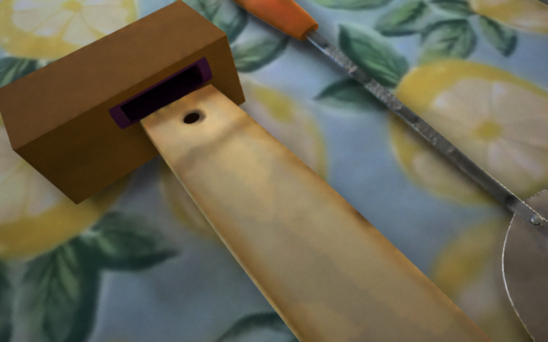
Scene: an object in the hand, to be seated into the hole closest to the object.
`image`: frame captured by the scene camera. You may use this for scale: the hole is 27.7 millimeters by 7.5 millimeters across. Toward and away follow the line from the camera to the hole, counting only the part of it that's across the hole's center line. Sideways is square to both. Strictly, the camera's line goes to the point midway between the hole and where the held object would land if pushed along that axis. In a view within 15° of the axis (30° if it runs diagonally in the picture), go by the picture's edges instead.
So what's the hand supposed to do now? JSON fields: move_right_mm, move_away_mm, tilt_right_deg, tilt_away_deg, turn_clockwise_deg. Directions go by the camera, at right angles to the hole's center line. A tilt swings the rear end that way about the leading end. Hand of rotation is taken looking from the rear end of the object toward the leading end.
{"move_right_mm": 0.2, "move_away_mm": -6.2, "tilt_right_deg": -1, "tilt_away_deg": 4, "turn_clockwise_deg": -3}
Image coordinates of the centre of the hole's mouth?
[164, 93]
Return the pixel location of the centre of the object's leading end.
[176, 108]
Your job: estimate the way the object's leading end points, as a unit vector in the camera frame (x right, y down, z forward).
[-0.58, -0.54, 0.61]
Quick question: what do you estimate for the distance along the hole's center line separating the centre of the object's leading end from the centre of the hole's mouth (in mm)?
1 mm
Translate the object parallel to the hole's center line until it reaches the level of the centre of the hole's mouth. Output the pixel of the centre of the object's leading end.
[174, 106]
